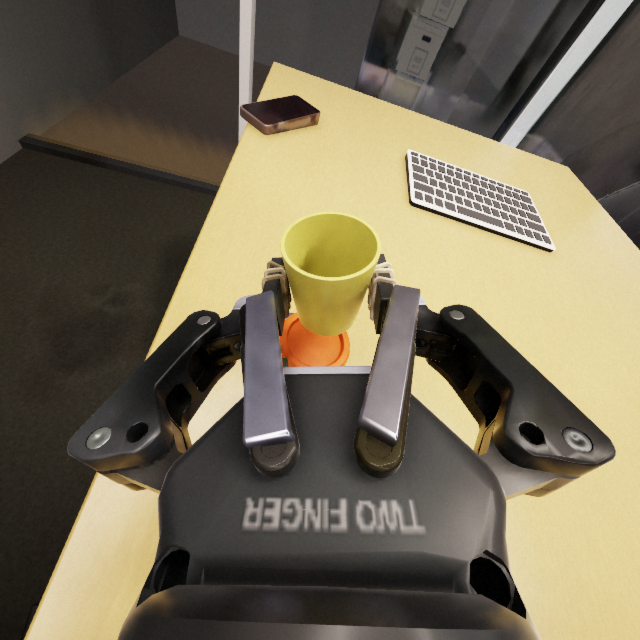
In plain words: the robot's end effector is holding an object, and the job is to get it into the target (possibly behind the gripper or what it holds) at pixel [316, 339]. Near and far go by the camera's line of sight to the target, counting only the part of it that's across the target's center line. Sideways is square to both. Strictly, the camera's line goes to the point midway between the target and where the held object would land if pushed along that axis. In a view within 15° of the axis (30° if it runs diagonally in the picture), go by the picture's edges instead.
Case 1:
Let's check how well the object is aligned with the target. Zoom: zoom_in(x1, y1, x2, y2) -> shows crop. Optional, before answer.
zoom_in(250, 210, 470, 430)
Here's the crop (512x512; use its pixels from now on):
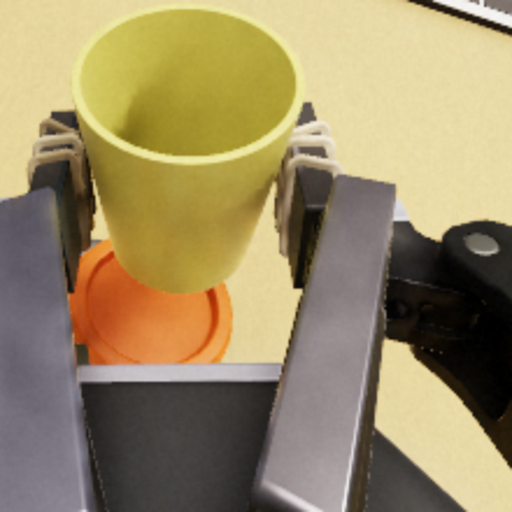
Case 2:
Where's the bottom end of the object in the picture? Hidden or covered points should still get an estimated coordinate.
(179, 235)
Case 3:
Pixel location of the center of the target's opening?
(154, 301)
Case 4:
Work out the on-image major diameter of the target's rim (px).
135 px
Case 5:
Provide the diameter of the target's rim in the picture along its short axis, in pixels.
115 px
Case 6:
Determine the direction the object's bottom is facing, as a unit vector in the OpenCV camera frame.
[-0.01, 0.55, 0.84]
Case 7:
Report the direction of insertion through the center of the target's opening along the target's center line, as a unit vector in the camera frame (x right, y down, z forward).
[-0.26, 0.52, 0.82]
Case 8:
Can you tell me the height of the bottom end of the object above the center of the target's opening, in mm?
26.0 mm
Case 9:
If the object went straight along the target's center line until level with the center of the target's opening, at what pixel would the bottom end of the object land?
(155, 283)
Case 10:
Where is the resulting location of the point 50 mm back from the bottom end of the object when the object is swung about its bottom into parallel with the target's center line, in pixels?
(249, 98)
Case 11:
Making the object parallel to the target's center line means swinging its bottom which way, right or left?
Left
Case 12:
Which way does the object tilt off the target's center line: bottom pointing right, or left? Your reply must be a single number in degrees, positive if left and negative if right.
-14
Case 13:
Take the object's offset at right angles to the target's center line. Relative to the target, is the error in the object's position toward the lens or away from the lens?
Away from the lens
